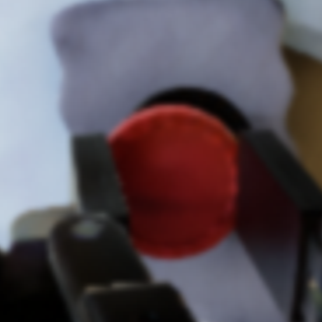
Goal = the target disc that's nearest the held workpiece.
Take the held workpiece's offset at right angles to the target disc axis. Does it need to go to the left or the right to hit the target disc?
right
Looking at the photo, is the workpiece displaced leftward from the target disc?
Yes
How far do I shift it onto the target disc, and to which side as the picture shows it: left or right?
5.6 mm to the right
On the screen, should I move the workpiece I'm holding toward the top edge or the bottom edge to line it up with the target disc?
top
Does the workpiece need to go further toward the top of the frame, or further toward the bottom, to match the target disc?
Further toward the top
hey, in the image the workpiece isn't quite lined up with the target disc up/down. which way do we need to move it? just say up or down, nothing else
up
